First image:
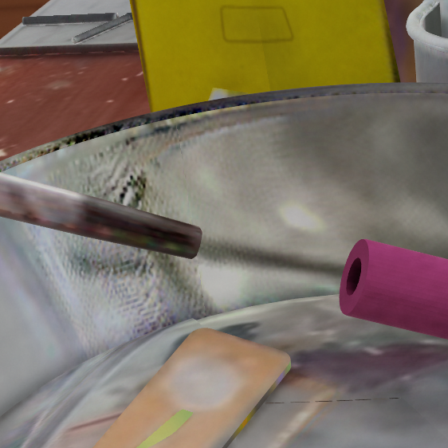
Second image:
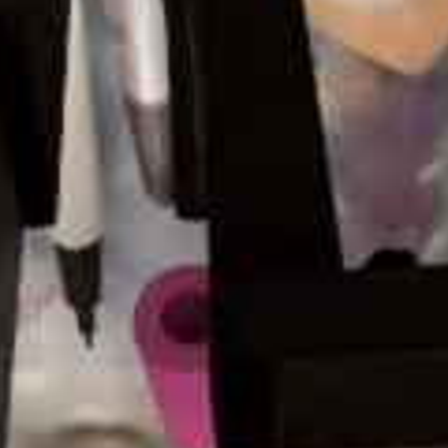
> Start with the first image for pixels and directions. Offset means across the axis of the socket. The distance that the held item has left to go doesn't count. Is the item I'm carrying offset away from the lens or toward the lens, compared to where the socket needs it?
It's offset away from the lens.
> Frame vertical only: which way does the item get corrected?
Toward the top
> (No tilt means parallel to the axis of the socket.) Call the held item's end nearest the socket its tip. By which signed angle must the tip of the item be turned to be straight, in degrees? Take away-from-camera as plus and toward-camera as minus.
+3°
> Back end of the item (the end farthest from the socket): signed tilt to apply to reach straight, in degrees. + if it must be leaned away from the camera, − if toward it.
-3°
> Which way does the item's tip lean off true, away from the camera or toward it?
Toward
